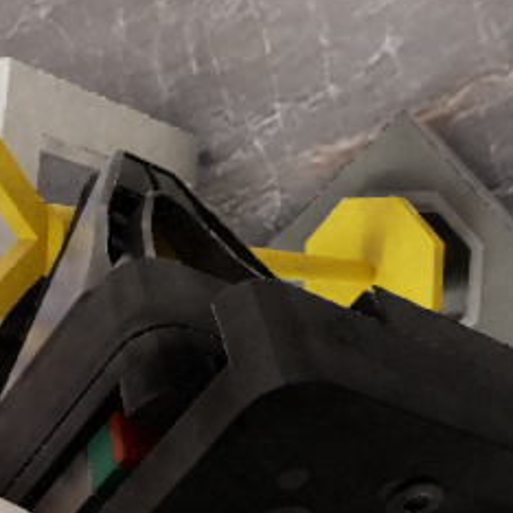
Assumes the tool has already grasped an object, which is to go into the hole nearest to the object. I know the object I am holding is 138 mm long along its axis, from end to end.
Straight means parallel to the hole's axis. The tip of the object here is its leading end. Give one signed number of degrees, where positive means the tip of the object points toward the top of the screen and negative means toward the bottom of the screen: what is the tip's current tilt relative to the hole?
5
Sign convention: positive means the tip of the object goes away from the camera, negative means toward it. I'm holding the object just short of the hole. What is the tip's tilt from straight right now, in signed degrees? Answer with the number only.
-7
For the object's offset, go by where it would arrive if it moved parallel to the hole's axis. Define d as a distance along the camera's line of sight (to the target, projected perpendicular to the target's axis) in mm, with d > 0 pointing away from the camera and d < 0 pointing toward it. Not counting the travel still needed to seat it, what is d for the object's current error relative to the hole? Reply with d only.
3.1
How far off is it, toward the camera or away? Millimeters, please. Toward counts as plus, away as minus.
-3.1 mm
